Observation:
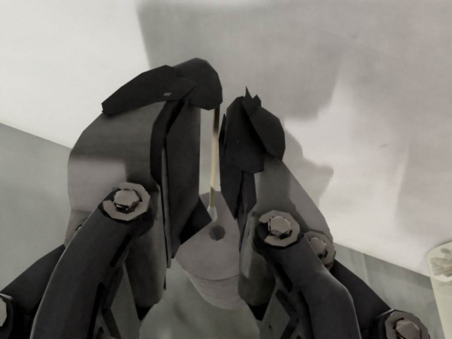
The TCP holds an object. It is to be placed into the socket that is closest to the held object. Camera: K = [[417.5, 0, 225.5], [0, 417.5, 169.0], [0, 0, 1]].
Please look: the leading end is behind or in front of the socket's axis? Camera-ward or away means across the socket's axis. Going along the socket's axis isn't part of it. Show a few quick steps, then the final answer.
Leading end at (210, 224), socket at (217, 232)
Gap along the axis ≈ 1.3 mm
Pushed straight in, it lands at (211, 225)
Its miss has a component of 8.6 px away from the viewer
Scale that way ≈ 2.22 px/mm
Offset = 8.6 / 2.22 = 3.9 mm
So: Behind

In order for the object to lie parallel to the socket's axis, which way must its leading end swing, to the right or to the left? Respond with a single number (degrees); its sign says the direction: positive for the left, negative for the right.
-14

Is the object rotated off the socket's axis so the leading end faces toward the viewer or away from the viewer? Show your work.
Leading end at (210, 224)
50 mm back along its center line: (215, 135)
If it were straight, that would be at (186, 162)
The difference has a component of 18.6 px away from the viewer
At about 2.58 px/mm, that's 18.6 / 2.58 = 7.2 mm
Its rear end leans asin(7.2 / 50) = 8° that way, so its leading end points toward the viewer
So: Toward

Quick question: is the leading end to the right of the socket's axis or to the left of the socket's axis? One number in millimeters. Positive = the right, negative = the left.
-1.3

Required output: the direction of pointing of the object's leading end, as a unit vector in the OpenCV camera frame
[-0.06, 0.68, 0.73]
